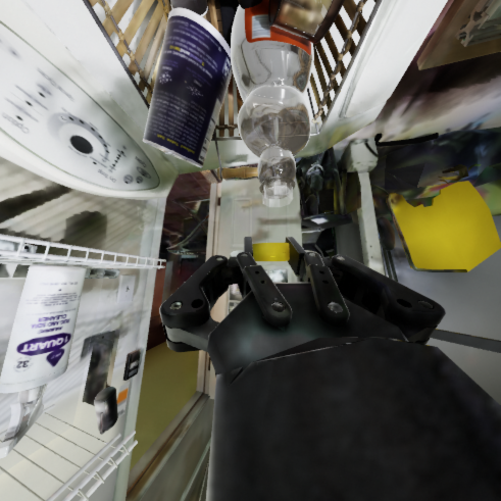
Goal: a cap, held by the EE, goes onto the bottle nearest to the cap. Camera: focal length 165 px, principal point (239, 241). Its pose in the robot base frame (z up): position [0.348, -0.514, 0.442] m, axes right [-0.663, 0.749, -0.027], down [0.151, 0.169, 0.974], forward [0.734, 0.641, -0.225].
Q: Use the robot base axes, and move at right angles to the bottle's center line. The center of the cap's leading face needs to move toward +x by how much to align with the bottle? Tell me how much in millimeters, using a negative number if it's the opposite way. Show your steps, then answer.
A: Move to the right ≈ 7.6 mm, along [-0.80, 0.60, 0.00]
Move away from the viewer ≈ -4.1 mm, along [0.60, 0.80, 0.00]
x: 7.6 × -0.8 + -4.1 × 0.6 = -8.5 mm
Final answer: -8.5

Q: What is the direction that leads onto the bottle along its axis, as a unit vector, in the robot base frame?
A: [0.00, 0.00, -1.00]

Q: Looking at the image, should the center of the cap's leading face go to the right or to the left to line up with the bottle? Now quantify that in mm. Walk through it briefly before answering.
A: Leading end at (270, 243), bottle at (277, 201)
Gap along the axis ≈ 41.2 mm
Pushed straight on, it lands at (269, 203)
Its miss has a component of 7.8 px to the left
Scale that way ≈ 1.03 px/mm
Offset = 7.8 / 1.03 = 7.6 mm
Final answer: Right, 7.6 mm

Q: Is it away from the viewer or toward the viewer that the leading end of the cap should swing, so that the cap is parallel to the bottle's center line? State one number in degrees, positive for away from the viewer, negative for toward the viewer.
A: 9

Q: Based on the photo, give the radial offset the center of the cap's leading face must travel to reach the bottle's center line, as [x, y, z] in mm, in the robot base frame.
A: [-8.5, 1.3, 0.0]

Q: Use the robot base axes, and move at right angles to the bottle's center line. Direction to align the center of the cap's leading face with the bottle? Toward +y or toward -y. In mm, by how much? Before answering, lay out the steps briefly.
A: Move to the right ≈ 7.6 mm, along [-0.80, 0.60, 0.00]
Move away from the viewer ≈ -4.1 mm, along [0.60, 0.80, 0.00]
y: 7.6 × 0.6 + -4.1 × 0.8 = 1.3 mm
Final answer: +y, 1.3 mm

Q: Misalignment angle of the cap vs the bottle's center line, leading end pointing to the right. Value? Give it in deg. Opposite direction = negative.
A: -1

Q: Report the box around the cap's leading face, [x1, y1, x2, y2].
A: [252, 242, 288, 244]

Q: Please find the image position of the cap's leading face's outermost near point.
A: (269, 242)

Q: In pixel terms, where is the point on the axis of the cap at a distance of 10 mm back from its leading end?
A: (270, 254)

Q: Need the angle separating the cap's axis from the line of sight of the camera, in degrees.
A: 87°

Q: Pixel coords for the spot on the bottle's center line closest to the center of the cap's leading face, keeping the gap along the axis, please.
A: (278, 242)

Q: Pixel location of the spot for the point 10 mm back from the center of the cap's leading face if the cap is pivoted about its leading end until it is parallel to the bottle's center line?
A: (270, 254)
